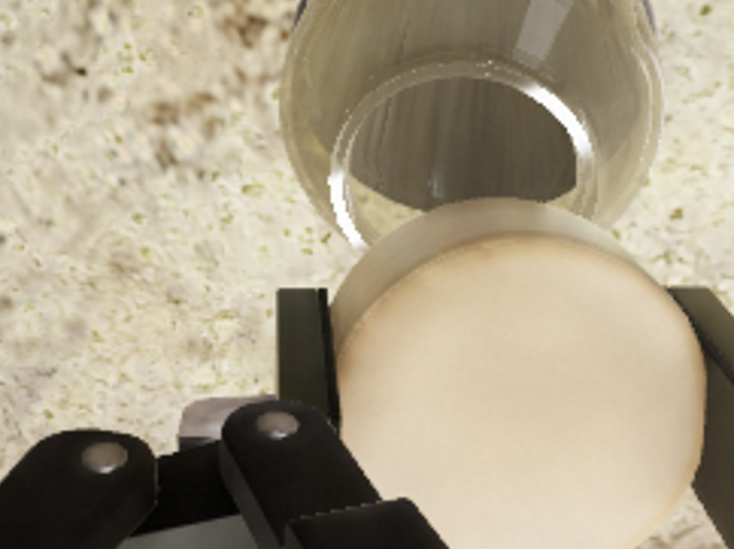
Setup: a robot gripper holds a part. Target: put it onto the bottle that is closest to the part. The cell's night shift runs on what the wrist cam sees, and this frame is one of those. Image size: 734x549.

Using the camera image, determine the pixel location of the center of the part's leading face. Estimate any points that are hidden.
(488,358)
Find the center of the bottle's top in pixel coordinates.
(460,186)
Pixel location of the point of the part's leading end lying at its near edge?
(487,193)
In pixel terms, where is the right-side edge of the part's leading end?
(660,357)
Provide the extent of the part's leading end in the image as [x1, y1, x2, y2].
[317, 194, 660, 513]
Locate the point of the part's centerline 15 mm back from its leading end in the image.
(509,403)
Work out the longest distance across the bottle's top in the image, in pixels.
270
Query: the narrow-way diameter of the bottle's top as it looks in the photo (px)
232
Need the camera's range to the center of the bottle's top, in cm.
17.9 cm
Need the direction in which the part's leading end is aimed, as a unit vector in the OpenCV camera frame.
[0.02, -0.22, 0.97]
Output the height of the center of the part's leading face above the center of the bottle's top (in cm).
1.91
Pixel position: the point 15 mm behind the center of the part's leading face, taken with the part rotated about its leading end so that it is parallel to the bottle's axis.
(487,425)
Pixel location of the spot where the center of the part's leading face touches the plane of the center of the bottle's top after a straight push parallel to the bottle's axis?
(489,287)
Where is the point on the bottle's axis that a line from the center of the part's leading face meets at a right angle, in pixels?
(456,250)
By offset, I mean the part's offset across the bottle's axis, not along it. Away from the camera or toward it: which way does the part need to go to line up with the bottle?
toward
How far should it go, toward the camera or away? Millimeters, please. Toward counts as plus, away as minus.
+18.1 mm
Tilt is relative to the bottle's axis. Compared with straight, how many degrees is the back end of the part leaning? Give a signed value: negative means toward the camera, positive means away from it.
-13.4°
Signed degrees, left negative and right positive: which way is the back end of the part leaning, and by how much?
+10.4°
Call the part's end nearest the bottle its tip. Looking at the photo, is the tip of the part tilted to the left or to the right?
To the left.
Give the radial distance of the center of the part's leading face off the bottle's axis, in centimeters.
1.87
